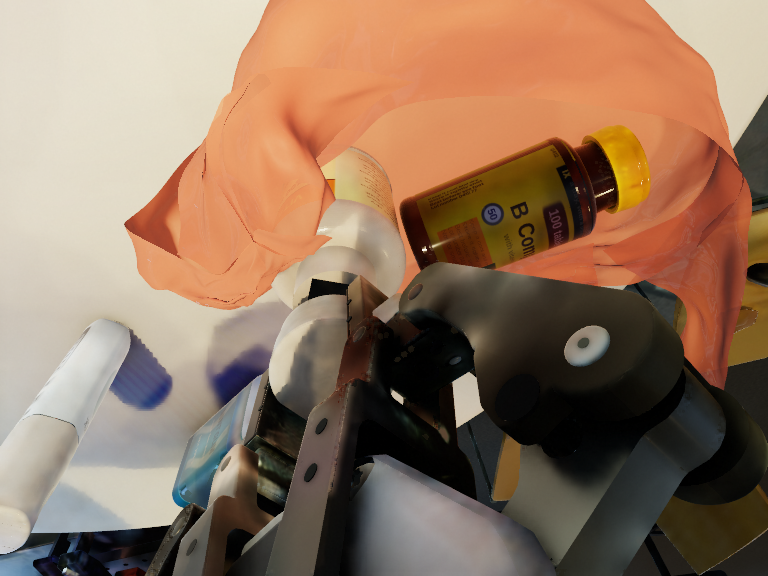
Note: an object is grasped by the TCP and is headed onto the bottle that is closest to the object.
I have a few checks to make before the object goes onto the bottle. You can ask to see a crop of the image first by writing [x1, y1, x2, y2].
[250, 200, 470, 420]
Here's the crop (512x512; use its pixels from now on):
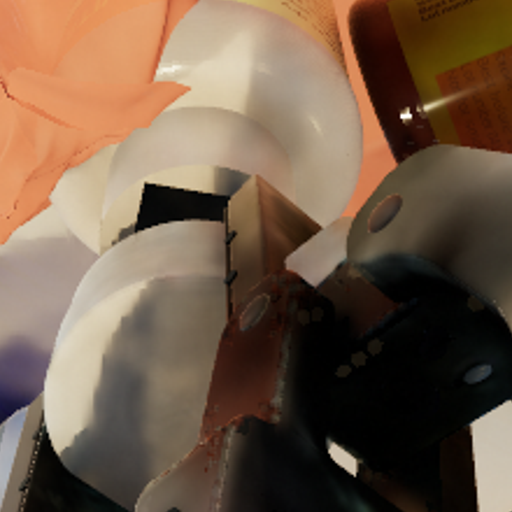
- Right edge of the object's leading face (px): x=324, y=339
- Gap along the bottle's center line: 12.4 mm
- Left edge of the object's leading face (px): x=66, y=336
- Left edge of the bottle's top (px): x=97, y=246
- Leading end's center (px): x=197, y=338
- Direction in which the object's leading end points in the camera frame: [-0.09, -0.38, 0.92]
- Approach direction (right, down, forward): [-0.07, -0.60, 0.80]
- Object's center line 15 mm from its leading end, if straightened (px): x=195, y=414
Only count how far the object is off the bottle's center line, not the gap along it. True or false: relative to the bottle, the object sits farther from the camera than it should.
True
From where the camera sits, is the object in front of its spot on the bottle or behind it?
behind
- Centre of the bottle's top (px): x=200, y=248
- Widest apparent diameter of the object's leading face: 258 px
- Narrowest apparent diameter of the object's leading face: 224 px
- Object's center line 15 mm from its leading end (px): x=195, y=392
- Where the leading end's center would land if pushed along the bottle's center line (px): x=198, y=283
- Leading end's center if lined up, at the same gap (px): x=199, y=302
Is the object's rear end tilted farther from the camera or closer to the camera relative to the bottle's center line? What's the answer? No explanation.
Closer
